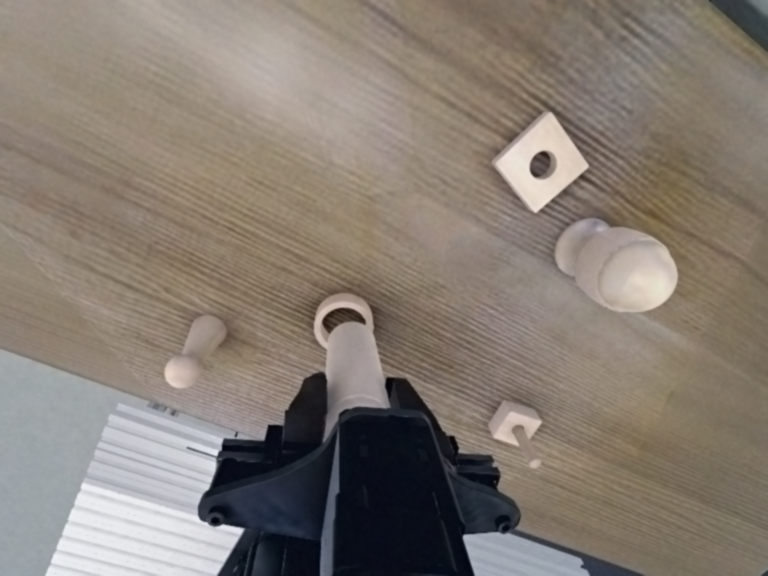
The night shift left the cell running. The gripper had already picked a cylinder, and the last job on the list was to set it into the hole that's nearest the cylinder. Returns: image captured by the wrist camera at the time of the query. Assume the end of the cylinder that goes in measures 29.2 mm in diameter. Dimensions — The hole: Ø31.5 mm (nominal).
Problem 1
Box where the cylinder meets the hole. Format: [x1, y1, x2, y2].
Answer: [220, 190, 480, 450]
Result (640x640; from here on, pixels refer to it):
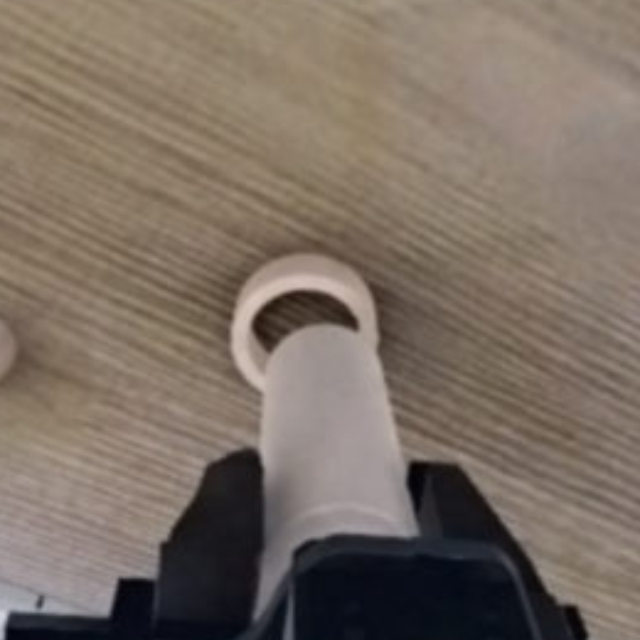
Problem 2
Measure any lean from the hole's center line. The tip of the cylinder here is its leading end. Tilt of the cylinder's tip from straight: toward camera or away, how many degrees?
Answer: Away, 8°
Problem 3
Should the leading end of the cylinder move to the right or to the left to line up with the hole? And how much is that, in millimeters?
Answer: 5 mm left
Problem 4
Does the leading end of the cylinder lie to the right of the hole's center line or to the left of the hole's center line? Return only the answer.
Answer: right
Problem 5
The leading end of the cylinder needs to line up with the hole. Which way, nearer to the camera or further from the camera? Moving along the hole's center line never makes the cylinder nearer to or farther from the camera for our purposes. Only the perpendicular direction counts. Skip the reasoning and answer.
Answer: further
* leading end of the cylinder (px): (323, 378)
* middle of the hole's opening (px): (305, 341)
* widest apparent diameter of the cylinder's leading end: 117 px
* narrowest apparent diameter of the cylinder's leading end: 108 px
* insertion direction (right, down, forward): [-0.08, -0.39, 0.92]
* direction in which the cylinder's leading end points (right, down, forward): [-0.10, -0.26, 0.96]
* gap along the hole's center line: 30 mm
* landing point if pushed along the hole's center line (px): (323, 323)
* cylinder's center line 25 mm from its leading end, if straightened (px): (324, 434)
